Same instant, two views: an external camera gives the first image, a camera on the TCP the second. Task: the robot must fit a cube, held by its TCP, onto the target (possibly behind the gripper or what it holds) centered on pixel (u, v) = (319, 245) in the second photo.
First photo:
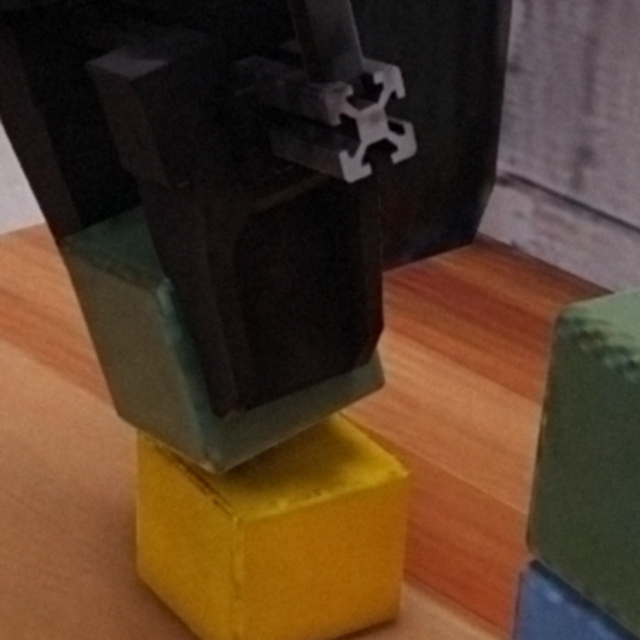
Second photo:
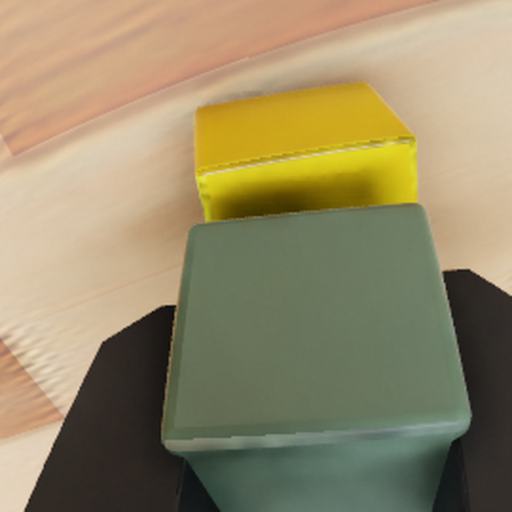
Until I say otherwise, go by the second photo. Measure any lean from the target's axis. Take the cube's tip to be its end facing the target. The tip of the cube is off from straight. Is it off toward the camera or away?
toward

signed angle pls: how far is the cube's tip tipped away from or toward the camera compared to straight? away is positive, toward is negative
-11.6°

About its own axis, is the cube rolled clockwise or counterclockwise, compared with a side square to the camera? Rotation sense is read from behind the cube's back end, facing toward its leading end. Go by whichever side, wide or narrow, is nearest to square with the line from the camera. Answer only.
counterclockwise

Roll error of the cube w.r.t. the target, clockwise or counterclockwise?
counterclockwise

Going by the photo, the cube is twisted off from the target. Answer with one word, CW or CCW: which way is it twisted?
CCW

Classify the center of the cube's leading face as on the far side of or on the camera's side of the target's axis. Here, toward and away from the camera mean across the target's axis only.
far side

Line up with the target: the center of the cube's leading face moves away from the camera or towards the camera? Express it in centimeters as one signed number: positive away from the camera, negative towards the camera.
-0.23

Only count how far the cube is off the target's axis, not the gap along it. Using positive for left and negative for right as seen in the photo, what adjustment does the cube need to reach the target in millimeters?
-2.1 mm

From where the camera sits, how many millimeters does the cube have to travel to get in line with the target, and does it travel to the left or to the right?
2.1 mm, to the right

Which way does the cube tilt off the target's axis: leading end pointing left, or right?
right

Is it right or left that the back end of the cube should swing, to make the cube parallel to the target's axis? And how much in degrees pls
11.1° right
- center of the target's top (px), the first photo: (273, 445)
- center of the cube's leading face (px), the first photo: (252, 405)
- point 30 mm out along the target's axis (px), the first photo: (279, 252)
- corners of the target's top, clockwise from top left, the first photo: (131, 422), (306, 380), (416, 467), (236, 517)
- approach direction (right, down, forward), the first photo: [-0.10, 0.85, 0.52]
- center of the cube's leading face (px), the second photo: (317, 287)
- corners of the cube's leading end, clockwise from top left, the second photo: (184, 219), (426, 195), (419, 341), (235, 357)
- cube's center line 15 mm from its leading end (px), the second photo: (320, 383)
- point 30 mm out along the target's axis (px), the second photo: (371, 399)
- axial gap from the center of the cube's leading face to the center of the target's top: 0.63 cm
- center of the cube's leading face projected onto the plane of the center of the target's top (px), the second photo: (309, 262)
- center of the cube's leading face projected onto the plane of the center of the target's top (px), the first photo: (251, 444)
